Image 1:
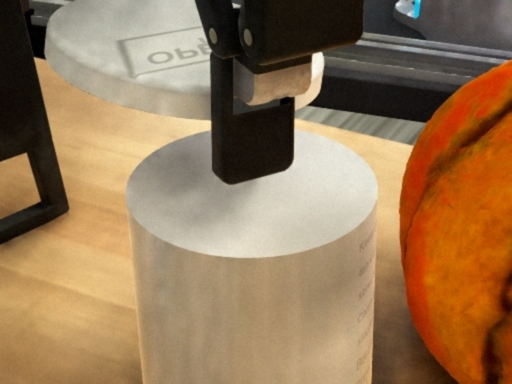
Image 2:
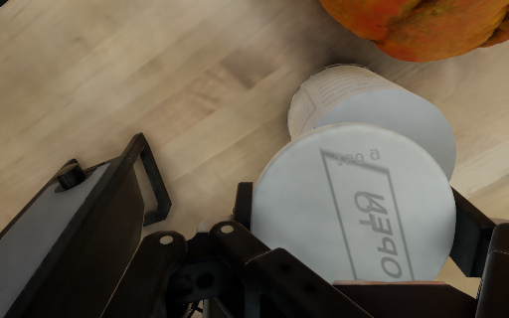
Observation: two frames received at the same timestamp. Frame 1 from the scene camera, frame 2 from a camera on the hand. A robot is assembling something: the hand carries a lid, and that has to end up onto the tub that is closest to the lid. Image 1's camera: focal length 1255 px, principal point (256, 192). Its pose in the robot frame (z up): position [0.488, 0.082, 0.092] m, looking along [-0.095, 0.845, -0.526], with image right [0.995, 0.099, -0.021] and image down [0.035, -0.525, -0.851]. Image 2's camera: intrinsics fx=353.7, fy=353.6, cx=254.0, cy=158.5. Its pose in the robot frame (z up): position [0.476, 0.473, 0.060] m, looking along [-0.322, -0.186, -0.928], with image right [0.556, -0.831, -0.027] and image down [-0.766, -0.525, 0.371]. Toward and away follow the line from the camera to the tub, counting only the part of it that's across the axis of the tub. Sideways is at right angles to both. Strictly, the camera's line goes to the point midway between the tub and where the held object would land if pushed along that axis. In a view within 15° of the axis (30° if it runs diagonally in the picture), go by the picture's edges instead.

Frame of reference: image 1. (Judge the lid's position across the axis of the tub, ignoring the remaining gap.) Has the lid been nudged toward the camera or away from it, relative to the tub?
Away from it

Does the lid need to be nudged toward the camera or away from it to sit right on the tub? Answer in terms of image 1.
Toward it

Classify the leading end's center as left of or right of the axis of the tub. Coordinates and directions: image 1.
left

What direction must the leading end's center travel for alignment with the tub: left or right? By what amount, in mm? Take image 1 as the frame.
right, 18.0 mm

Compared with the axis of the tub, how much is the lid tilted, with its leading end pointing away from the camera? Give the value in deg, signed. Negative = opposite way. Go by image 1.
-5

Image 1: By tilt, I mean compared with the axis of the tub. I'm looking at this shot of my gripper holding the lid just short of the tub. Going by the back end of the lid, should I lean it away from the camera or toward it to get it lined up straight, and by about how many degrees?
Toward the camera, 5°

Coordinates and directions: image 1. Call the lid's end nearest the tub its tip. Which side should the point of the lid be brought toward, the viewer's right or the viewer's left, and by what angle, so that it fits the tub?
The viewer's right, 10°
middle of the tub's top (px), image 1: (251, 185)
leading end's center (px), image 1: (184, 64)
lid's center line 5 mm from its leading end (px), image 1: (186, 48)
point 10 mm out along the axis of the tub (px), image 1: (250, 156)
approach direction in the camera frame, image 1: [0.02, 0.85, 0.53]
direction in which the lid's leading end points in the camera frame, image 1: [-0.15, 0.89, 0.43]
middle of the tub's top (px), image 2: (377, 165)
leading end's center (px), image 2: (346, 219)
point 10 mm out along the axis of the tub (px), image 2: (383, 174)
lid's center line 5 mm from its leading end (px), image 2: (349, 224)
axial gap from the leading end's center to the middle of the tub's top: 32.8 mm
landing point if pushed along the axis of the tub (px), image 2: (332, 184)
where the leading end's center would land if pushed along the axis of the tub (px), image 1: (189, 163)

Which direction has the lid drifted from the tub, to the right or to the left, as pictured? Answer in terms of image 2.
It has drifted to the left.

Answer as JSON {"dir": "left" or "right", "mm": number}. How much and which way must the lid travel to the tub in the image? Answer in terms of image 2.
{"dir": "right", "mm": 22.8}
